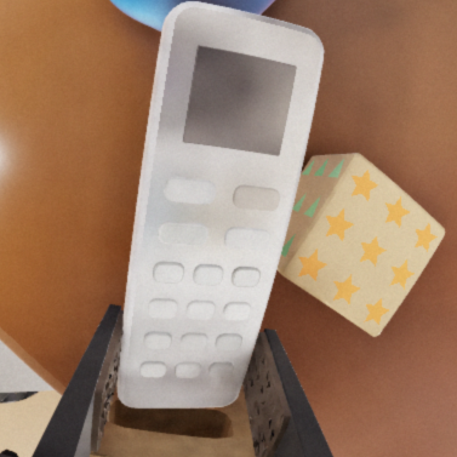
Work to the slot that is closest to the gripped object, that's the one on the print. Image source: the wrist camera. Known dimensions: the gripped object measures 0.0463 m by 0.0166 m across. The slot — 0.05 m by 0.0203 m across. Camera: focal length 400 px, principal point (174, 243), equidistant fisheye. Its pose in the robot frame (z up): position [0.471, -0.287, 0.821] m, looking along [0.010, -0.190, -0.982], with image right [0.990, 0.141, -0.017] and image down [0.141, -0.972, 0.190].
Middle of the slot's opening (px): (170, 418)
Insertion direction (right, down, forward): [-0.14, 0.97, 0.19]
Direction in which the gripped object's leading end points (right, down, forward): [-0.15, 0.91, 0.39]
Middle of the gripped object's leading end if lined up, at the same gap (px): (174, 397)
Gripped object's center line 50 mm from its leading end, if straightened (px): (195, 276)
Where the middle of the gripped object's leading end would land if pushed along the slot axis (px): (171, 418)

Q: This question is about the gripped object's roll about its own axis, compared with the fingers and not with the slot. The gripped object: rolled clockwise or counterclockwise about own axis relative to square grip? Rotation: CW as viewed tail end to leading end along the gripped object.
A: Counterclockwise

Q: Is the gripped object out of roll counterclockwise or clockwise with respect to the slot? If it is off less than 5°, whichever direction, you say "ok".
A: Counterclockwise

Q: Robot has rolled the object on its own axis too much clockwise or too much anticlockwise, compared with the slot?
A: anticlockwise

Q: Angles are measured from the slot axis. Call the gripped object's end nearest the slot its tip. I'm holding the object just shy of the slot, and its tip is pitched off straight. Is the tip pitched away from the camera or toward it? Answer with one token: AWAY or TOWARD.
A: AWAY

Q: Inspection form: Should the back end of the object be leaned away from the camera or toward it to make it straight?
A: The back end should be leaned 12° away from the camera.

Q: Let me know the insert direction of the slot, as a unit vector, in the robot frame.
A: [0.00, -1.00, 0.00]

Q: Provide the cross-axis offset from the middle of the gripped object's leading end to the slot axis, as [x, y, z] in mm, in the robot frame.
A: [-0.4, 0.0, 0.1]

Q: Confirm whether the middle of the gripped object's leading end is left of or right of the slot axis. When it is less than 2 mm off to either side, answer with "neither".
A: neither

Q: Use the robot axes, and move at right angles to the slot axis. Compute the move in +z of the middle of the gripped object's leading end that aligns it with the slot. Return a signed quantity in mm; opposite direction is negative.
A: +0.1
